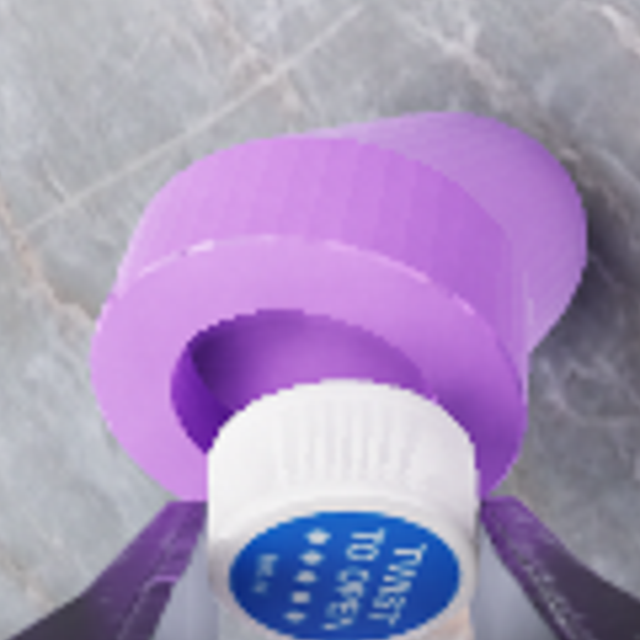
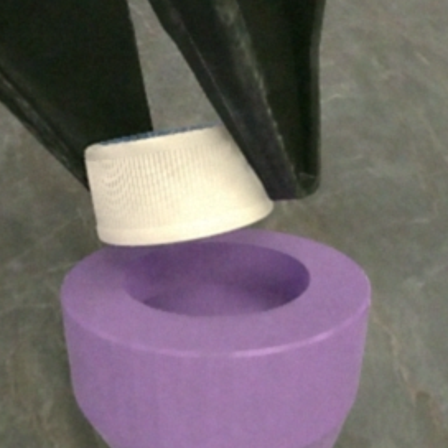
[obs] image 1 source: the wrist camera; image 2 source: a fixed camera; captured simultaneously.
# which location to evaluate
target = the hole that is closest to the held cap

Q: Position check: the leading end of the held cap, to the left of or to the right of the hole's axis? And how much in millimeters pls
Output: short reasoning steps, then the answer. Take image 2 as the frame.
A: Leading end at (185, 219), hole at (215, 273)
Gap along the axis ≈ 8.9 mm
Pushed straight in, it lands at (186, 267)
Its miss has a component of 28.5 px to the left
Scale that way ≈ 5.65 px/mm
Offset = 28.5 / 5.65 = 5.0 mm
Answer: 5.0 mm left
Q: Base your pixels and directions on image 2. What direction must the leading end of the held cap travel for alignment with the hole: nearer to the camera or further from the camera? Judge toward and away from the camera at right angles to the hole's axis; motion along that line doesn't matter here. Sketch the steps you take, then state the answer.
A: Image 2: leading end at (185, 219), hole at (215, 273)
Image 1: leading end at (341, 472), hole at (302, 411)
Let g be the gap along the axis, d the offset away from image 2's camera, and s the offset to the right in image 2
s ≈ -5.0 mm
In image 2 it looks 9.4 mm out along the axis: 0.92 g + 0.38 d + 0.01 s = 9.4
In image 1 it looks 5.9 mm across the axis (right is positive): 0.67 d - 0.74 s = 5.9
Solving: g = 8.9 mm, d = 3.3 mm
Answer: nearer
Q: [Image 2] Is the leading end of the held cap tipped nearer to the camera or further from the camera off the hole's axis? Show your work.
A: If it were straight, the held cap would be seen about 73° from end-on
It's seen about 78° from end-on
Its back end leans 78 - 73 = 5° further from the camera, so its leading end points nearer to the camera
Answer: nearer
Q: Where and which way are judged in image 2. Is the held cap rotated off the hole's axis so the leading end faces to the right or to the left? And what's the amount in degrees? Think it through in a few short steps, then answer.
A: Leading end at (185, 219)
10 mm back along its center line: (175, 163)
If it were straight, that would be at (183, 163)
The difference has a component of 8.2 px to the left
At about 5.88 px/mm, that's 8.2 / 5.88 = 1.4 mm
Its back end leans asin(1.4 / 10) = 8° that way, so its leading end points to the right
Answer: 8° right
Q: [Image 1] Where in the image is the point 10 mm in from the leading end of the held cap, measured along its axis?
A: (344, 541)
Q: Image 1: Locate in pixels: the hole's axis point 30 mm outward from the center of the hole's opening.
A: (258, 616)
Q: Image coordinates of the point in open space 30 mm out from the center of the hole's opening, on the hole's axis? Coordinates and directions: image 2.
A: (212, 98)
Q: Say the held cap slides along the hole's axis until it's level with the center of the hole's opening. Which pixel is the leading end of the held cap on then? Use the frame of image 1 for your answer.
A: (352, 417)
